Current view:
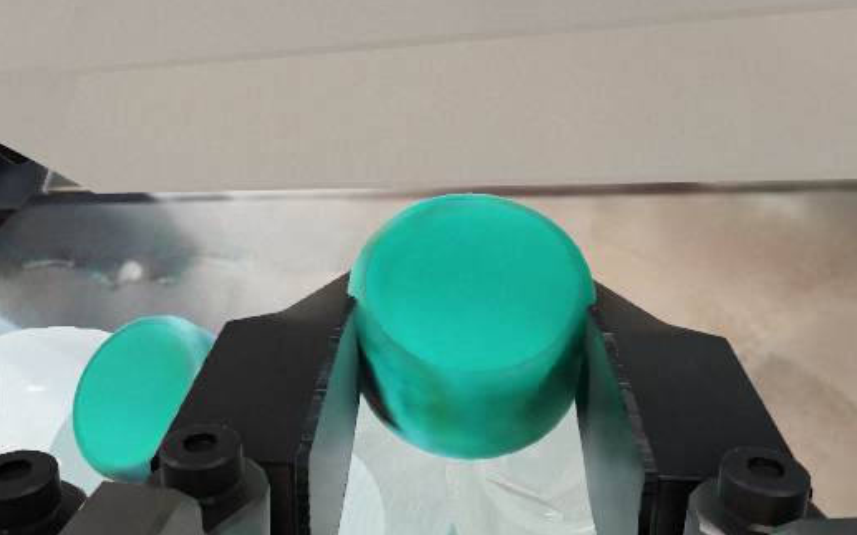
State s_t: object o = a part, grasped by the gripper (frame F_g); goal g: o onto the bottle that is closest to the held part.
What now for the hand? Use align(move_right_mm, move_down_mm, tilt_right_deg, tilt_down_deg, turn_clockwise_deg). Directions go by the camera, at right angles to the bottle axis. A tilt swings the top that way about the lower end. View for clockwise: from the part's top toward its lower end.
align(5.2, 3.4, -19, 14, 0)
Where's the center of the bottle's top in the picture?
(540, 412)
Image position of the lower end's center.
(467, 356)
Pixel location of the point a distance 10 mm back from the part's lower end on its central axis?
(469, 314)
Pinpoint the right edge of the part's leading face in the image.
(582, 362)
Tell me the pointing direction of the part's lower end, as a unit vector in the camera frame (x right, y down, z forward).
[0.03, 0.64, 0.77]
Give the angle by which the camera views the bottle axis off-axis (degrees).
19
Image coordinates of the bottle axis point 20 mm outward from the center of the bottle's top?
(505, 376)
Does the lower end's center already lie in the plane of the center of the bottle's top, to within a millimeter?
No
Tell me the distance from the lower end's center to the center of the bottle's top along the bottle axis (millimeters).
20.1
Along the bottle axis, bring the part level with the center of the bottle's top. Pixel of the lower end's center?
(505, 393)
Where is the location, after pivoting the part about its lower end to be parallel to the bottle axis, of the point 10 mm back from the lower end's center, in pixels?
(444, 333)
